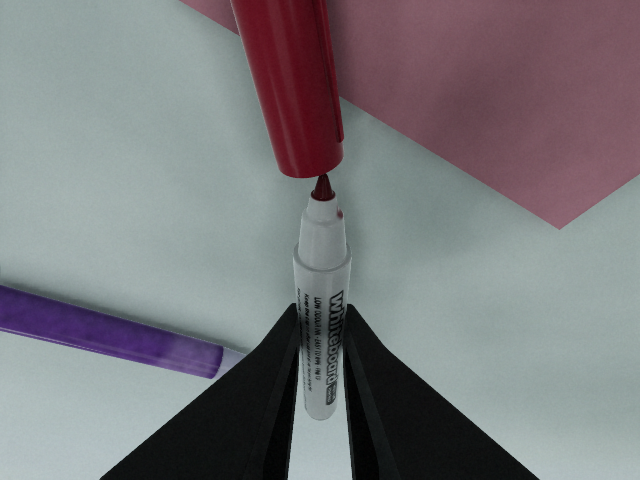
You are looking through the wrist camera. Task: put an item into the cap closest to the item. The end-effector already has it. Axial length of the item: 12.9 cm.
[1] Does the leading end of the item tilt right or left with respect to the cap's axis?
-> right
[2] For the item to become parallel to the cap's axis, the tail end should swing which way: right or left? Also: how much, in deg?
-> right, 11°
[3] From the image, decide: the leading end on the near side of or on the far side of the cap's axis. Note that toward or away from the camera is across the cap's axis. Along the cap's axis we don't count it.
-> near side
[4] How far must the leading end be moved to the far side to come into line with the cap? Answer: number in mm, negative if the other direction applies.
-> 3.3
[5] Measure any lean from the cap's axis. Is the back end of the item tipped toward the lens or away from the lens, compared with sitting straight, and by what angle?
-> Toward the lens, 3°
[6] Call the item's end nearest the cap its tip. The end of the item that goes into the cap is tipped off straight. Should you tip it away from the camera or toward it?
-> toward
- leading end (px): (323, 171)
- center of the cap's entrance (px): (310, 158)
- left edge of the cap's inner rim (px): (281, 165)
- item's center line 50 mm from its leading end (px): (321, 307)
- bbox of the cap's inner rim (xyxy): [281, 142, 340, 176]
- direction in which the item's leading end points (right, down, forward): [0.01, -0.75, -0.66]
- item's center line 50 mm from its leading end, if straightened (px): (348, 297)
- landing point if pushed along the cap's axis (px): (322, 164)
